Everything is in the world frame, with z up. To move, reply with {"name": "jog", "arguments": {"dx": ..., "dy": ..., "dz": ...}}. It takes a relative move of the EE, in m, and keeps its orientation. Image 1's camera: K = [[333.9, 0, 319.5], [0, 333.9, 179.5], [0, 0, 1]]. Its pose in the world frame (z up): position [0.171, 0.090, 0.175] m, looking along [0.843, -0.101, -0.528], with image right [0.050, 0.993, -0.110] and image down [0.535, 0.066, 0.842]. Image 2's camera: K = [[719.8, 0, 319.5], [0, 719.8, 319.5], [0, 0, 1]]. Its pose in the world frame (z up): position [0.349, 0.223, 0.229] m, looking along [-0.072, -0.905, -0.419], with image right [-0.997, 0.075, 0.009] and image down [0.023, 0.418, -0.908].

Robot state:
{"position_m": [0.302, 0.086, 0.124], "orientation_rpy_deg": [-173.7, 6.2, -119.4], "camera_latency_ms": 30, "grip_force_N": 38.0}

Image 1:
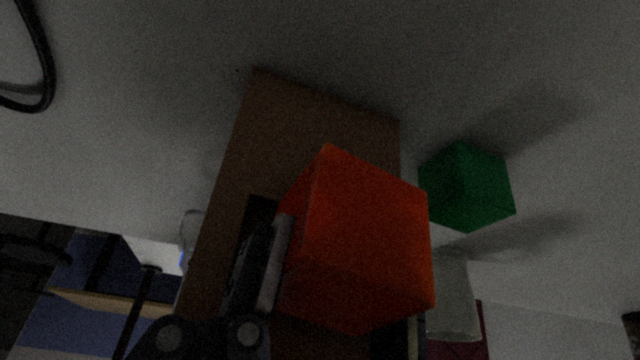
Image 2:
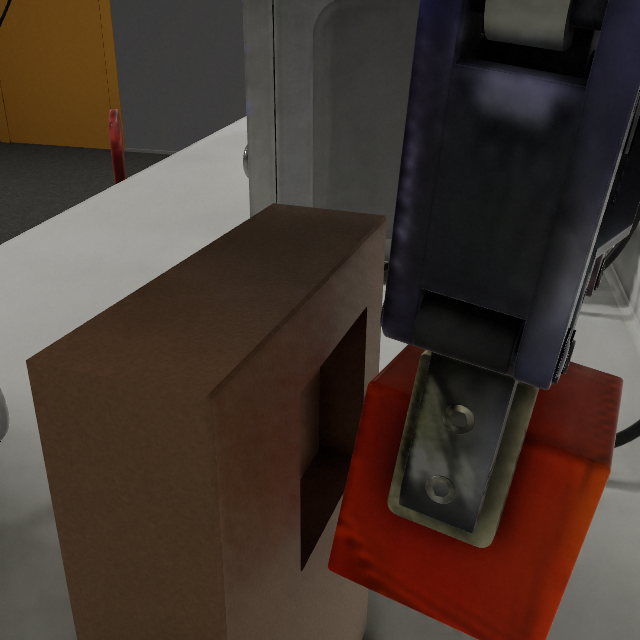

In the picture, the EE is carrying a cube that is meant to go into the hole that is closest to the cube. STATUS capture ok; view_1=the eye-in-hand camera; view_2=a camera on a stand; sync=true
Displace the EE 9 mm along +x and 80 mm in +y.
{"name": "jog", "arguments": {"dx": 0.009, "dy": 0.080, "dz": 0.000}}
